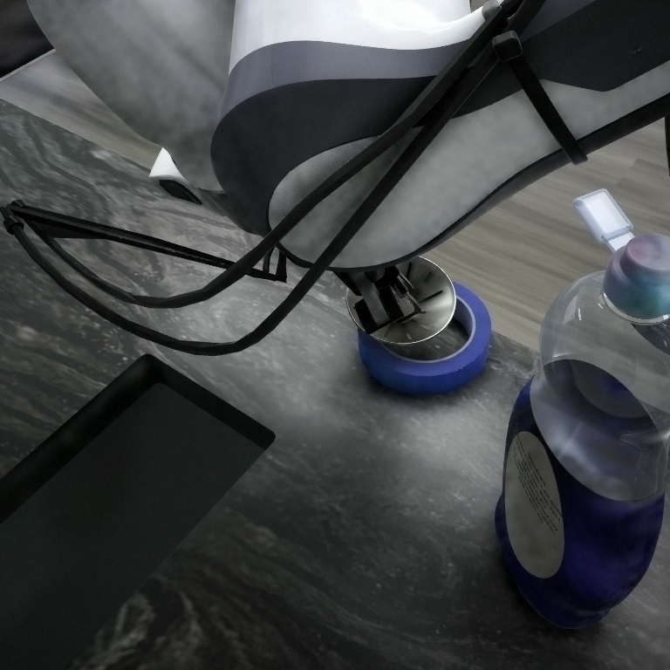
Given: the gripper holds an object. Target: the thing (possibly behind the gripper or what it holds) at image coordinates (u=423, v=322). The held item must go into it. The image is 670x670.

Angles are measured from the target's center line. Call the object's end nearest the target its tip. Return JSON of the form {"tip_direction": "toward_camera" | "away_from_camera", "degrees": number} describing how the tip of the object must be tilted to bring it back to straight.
{"tip_direction": "toward_camera", "degrees": 10}

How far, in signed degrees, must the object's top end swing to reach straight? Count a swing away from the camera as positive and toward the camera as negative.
+10°

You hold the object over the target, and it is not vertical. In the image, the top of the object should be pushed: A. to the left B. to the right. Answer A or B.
A

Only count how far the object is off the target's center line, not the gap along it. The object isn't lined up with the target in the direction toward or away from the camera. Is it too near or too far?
Too far

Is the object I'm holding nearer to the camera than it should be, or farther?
It's farther than it should be.

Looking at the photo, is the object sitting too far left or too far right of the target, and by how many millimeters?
Too far left, 18.9 mm

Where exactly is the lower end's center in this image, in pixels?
(399, 309)

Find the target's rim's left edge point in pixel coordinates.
(375, 322)

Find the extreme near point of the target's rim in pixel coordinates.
(423, 360)

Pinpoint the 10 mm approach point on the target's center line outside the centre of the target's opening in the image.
(424, 314)

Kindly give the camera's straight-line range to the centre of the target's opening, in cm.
58.9 cm

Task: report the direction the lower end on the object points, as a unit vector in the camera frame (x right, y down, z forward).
[0.02, 0.52, 0.86]

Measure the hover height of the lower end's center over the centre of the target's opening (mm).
9.5

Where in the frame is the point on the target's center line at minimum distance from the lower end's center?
(424, 314)

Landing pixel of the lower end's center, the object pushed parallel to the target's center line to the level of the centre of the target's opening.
(399, 317)
